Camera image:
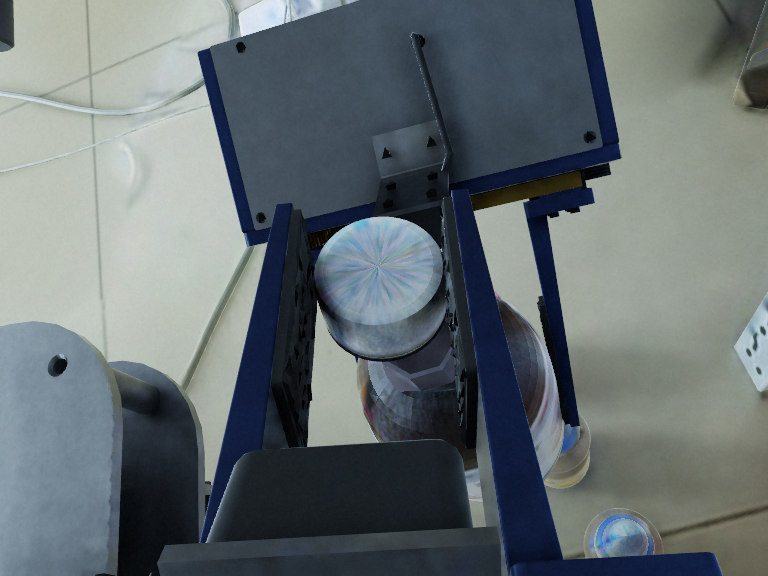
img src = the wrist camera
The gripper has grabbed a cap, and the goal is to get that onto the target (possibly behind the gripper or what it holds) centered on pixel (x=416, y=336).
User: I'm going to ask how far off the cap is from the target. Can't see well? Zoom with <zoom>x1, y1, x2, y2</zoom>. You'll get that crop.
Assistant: <zoom>230, 180, 510, 460</zoom>
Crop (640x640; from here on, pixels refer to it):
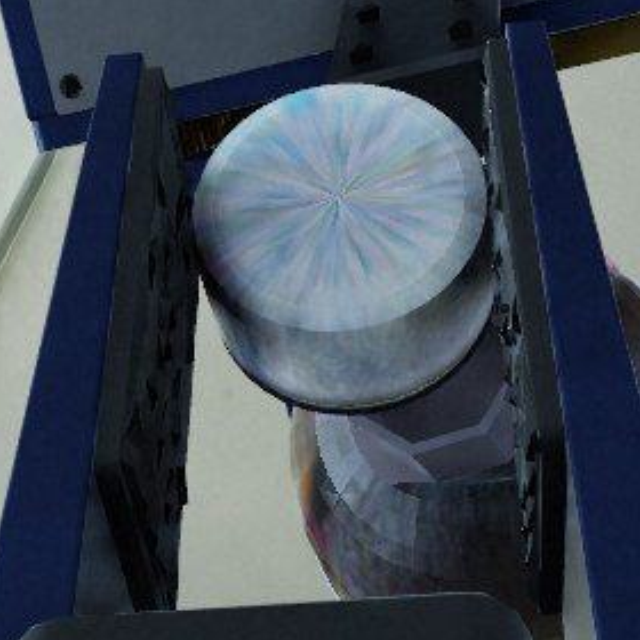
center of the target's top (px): [426, 356]
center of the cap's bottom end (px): [354, 286]
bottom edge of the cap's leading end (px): [352, 415]
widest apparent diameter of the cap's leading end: 284 px
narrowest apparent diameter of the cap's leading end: 243 px
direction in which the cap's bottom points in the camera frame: [0.10, 0.52, 0.85]
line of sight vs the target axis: 23°
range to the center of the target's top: 20.8 cm
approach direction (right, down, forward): [0.28, 0.37, 0.88]
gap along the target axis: 33.8 mm
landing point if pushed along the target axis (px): [427, 375]

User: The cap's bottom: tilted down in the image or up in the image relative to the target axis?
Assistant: down

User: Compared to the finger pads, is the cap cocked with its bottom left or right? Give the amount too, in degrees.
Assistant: right, 1°

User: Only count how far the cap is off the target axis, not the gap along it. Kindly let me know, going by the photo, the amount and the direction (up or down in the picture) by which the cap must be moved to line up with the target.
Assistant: Up, 2.7 mm

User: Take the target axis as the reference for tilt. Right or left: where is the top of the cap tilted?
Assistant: right
